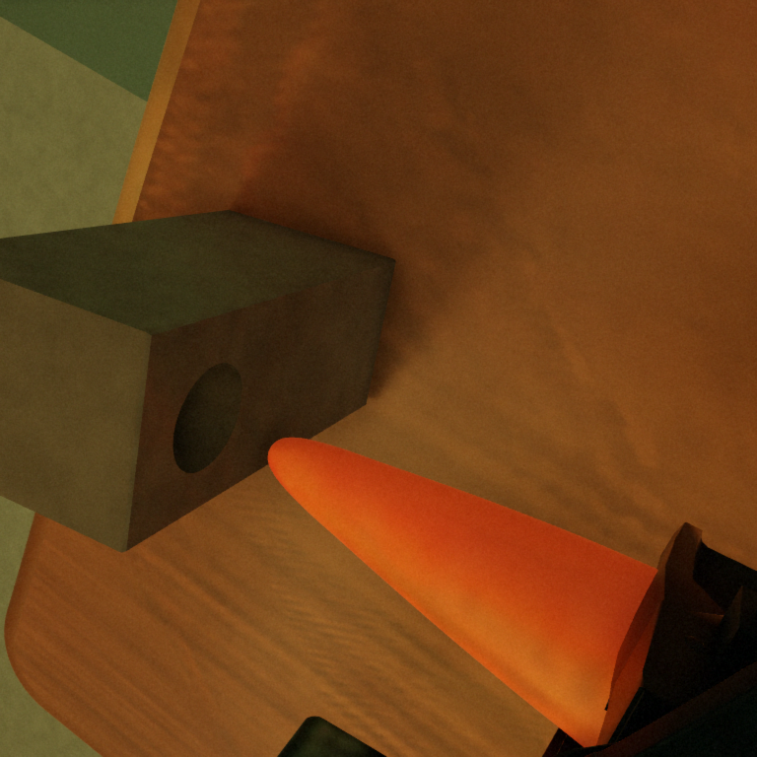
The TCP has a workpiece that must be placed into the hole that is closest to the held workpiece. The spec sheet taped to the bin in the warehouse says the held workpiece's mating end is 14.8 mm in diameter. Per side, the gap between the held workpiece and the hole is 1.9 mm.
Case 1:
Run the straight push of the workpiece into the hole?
Not yet. Tilt the workpiece's rear end 8.3 degrees up in the image, pivoting on its leading end. Shift the workpiece 10.8 mm towards the camera. Then slide it straight in.
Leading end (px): (271, 448)
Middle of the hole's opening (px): (209, 418)
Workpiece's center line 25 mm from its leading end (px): (396, 522)
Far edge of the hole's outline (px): (234, 428)
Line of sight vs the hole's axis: 61.4 degrees
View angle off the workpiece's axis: 67.2 degrees
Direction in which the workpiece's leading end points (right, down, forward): [-0.83, -0.45, 0.33]
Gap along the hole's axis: 7.1 mm
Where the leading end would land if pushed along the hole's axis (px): (236, 433)
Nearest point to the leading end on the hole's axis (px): (247, 433)
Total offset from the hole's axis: 10.8 mm
